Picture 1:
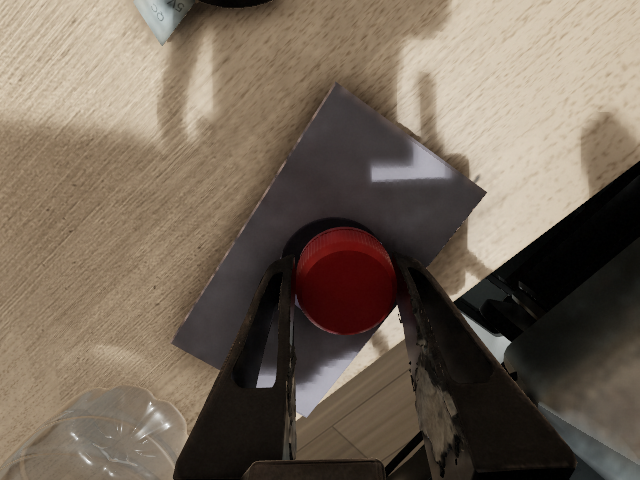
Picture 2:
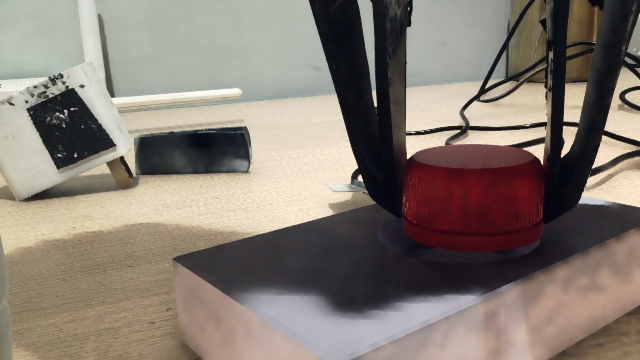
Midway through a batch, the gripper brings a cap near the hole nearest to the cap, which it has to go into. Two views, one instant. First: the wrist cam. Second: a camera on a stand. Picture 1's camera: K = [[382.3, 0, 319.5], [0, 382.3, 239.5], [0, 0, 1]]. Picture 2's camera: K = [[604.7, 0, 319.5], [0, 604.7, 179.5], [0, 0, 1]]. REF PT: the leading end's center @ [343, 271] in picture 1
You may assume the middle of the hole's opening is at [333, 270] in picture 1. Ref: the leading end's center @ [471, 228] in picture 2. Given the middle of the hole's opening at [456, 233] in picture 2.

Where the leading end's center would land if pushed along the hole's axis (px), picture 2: [471, 234]
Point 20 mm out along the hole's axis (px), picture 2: [457, 148]
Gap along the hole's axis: 1.5 mm
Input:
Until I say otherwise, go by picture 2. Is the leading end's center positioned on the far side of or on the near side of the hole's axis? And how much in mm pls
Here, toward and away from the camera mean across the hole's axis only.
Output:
Near side, 0.2 mm
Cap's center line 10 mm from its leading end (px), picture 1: [345, 283]
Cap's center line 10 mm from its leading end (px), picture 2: [471, 185]
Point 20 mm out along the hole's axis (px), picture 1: [336, 295]
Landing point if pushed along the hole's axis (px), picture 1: [343, 269]
